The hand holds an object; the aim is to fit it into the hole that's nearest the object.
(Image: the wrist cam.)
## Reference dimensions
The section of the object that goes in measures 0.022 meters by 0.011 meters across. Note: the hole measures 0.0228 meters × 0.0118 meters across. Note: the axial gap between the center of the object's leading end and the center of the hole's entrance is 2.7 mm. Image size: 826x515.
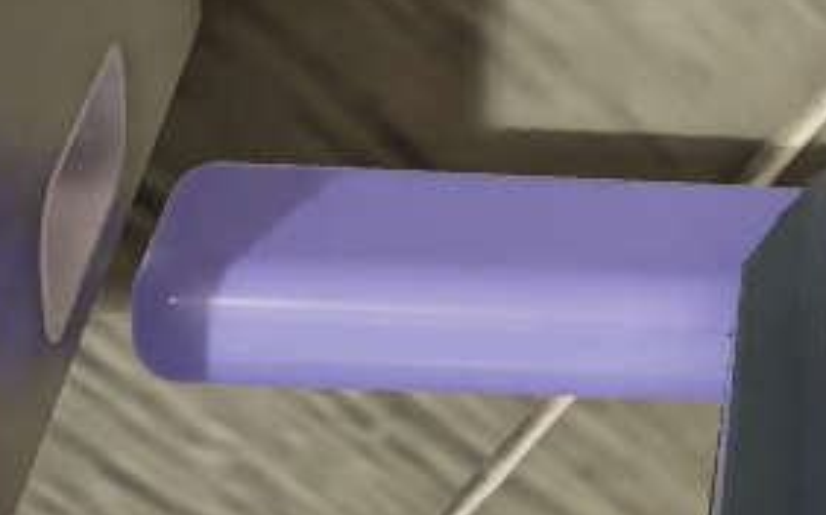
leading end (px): [150, 266]
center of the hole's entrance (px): [86, 186]
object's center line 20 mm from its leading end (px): [403, 276]
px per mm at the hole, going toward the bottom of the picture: 13.7
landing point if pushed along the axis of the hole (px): [115, 264]
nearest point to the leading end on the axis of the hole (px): [124, 188]
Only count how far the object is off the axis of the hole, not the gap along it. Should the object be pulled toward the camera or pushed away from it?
pulled
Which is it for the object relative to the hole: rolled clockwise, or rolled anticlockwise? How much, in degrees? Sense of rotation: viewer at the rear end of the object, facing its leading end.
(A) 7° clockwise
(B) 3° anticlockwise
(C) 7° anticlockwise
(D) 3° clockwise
A
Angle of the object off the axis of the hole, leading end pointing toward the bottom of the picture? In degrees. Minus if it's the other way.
0
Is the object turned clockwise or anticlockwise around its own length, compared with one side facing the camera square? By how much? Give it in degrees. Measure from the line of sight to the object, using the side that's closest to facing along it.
30° anticlockwise
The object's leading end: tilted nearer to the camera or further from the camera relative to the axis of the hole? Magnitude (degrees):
0°
